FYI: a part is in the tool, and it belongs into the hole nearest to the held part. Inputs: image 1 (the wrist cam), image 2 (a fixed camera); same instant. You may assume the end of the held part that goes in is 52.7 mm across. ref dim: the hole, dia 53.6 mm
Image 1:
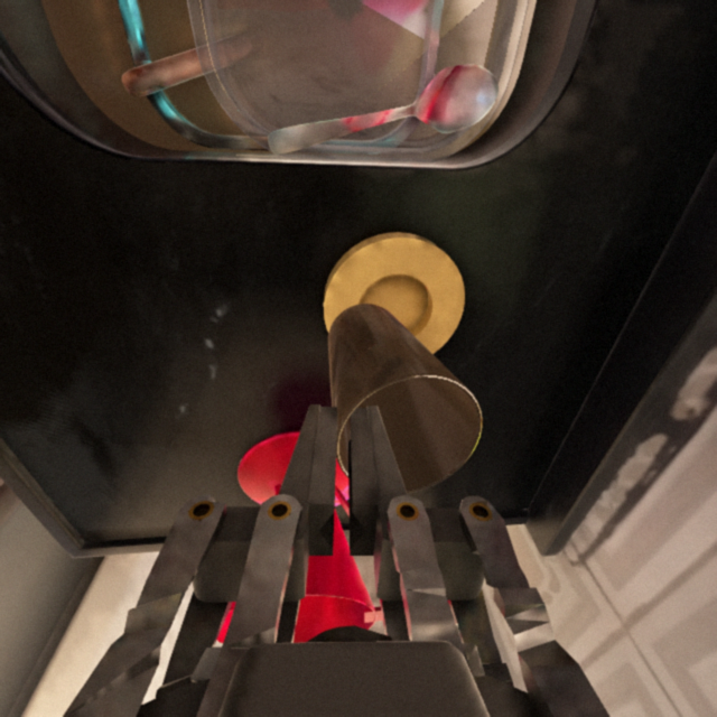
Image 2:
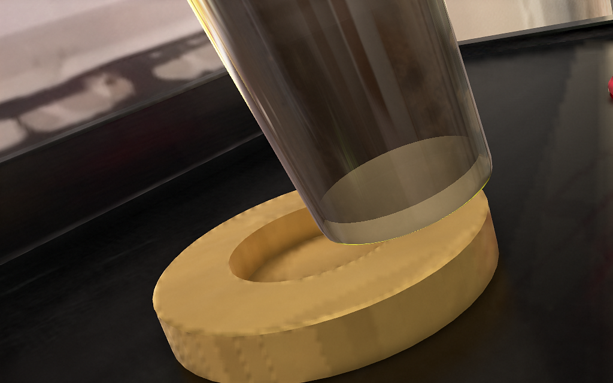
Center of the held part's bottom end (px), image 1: [363, 337]
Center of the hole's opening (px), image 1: [395, 311]
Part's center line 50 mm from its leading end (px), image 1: [378, 370]
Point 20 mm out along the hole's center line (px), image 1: [400, 324]
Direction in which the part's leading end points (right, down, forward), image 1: [-0.17, -0.45, 0.88]
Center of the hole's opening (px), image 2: [314, 235]
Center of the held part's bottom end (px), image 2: [405, 197]
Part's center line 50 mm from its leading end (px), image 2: [334, 33]
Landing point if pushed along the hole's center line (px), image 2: [409, 212]
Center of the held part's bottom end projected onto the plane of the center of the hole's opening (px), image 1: [362, 333]
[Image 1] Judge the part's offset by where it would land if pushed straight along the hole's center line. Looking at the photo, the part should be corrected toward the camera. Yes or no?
Yes
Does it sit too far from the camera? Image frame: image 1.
Yes.
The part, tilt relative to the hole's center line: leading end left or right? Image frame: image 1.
Left
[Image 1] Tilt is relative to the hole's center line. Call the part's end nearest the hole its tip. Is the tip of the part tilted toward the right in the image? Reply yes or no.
no
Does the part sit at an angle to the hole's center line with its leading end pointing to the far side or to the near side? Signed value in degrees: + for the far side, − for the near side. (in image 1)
+5
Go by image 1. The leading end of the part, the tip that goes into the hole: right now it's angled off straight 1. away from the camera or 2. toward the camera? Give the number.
1
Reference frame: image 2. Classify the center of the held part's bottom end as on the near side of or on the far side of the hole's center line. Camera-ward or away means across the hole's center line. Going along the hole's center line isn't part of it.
Near side
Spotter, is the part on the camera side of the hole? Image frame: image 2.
Yes
